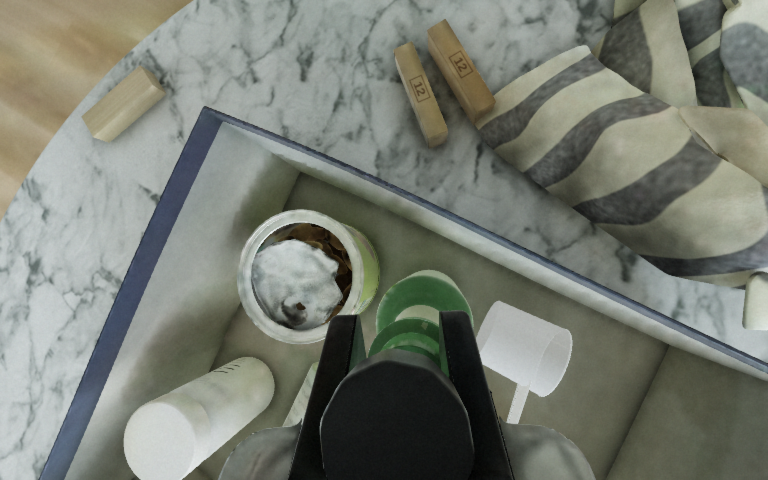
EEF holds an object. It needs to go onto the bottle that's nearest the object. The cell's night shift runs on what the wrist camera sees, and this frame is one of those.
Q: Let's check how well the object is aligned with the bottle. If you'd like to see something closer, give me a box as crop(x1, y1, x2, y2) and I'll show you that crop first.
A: crop(260, 230, 510, 480)
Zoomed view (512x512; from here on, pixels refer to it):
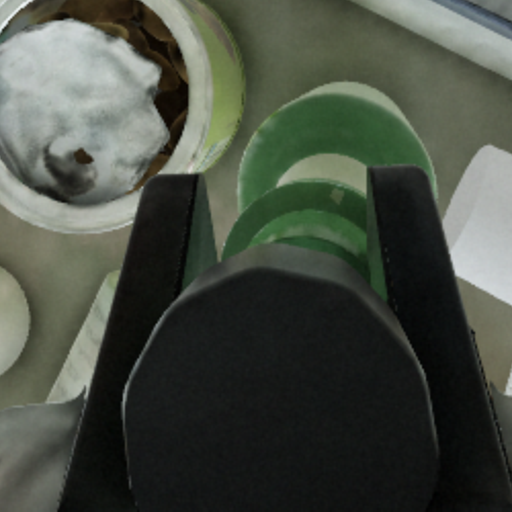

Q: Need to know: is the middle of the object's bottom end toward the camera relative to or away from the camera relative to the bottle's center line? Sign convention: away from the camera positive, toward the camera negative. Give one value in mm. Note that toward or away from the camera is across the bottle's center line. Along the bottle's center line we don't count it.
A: -3.3

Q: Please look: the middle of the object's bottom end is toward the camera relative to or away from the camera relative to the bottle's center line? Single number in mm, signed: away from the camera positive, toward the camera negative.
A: -3.3

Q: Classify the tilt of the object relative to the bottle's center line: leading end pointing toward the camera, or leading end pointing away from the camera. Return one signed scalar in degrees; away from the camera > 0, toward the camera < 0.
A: 7

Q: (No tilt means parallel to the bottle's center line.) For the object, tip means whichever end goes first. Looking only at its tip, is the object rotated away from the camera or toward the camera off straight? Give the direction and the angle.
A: Away from the camera, 7°

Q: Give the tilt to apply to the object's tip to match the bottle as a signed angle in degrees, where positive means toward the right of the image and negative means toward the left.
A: +2°

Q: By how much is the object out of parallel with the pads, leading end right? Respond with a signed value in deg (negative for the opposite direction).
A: 1
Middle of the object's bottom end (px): (284, 371)
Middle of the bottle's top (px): (304, 319)
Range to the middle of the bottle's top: 9.2 cm
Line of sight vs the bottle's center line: 21 degrees
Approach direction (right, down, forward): [0.16, 0.06, 0.98]
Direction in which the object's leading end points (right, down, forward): [0.10, 0.17, 0.98]
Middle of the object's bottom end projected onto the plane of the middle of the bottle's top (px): (306, 291)
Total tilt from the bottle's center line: 8 degrees
